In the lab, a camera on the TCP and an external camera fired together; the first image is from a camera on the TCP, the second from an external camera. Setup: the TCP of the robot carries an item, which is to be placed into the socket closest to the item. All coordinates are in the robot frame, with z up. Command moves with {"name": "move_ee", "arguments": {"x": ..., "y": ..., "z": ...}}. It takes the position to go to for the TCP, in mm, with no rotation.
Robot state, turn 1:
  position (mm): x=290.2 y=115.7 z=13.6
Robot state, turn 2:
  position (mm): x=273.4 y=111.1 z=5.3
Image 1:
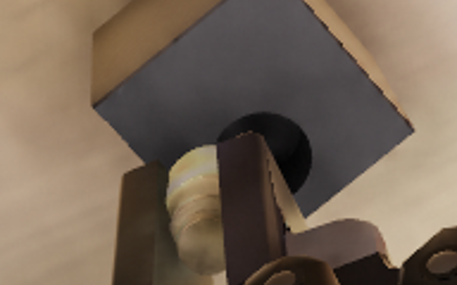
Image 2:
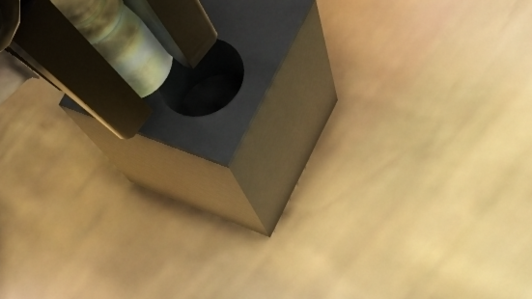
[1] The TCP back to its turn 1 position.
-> {"name": "move_ee", "arguments": {"x": 290.2, "y": 115.7, "z": 13.6}}

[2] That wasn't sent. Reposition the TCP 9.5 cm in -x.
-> {"name": "move_ee", "arguments": {"x": 178.4, "y": 111.1, "z": 5.3}}
